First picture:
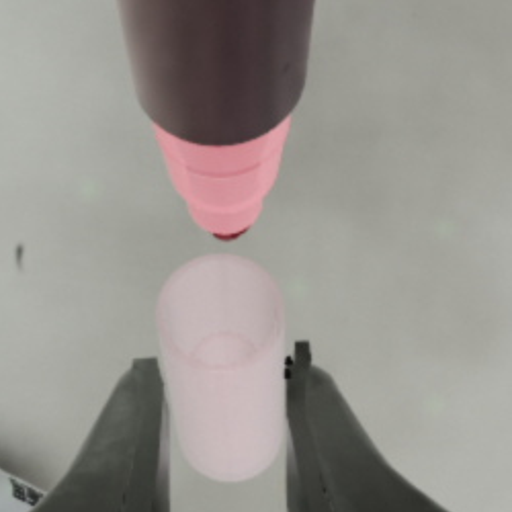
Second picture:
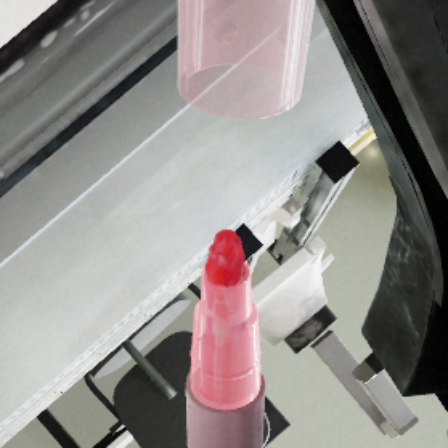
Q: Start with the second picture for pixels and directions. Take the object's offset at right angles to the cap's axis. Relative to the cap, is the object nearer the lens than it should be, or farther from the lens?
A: Nearer
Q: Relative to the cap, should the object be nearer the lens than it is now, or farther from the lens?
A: Farther
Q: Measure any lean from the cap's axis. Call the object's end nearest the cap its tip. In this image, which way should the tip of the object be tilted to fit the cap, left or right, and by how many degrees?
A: Right, 3 degrees
